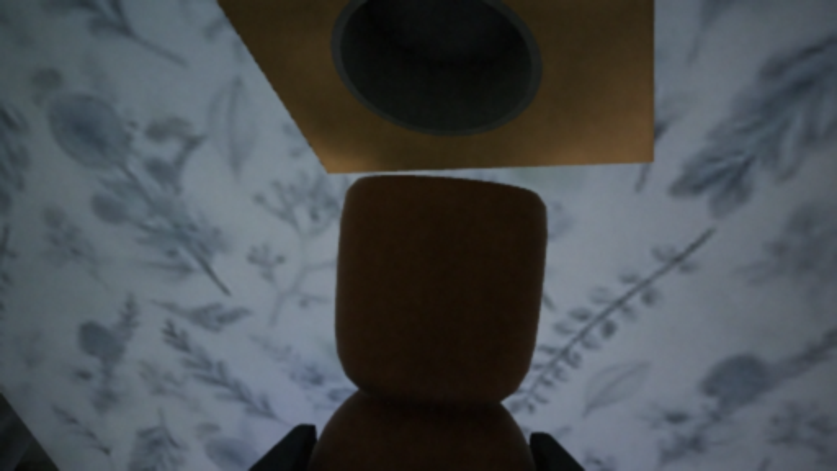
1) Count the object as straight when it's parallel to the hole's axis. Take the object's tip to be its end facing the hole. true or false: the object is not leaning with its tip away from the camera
true
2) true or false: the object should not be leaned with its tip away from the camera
false
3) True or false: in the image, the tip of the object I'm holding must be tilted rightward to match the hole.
True
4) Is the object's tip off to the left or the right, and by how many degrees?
The left, 7°
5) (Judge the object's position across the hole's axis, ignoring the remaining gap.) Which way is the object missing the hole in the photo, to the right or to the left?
It's missing it to the right.
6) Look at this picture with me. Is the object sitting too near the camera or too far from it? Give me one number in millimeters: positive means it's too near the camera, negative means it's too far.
-1 mm
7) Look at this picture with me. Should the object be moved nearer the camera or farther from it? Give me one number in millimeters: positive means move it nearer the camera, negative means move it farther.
+1 mm
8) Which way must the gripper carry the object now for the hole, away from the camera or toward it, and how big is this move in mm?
Toward the camera, 1 mm.
